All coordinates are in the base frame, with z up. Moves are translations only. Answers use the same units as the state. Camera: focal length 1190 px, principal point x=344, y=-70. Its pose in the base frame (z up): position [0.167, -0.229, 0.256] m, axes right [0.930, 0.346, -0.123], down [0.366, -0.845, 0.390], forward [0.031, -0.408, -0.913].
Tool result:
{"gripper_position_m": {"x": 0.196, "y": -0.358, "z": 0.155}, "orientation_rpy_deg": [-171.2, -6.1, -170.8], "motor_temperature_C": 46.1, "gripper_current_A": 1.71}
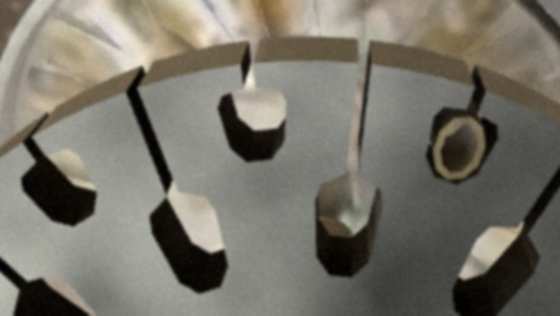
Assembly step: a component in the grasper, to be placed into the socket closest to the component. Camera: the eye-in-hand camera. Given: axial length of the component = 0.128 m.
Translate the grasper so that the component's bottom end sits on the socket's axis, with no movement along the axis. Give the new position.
{"x": 0.187, "y": -0.355, "z": 0.155}
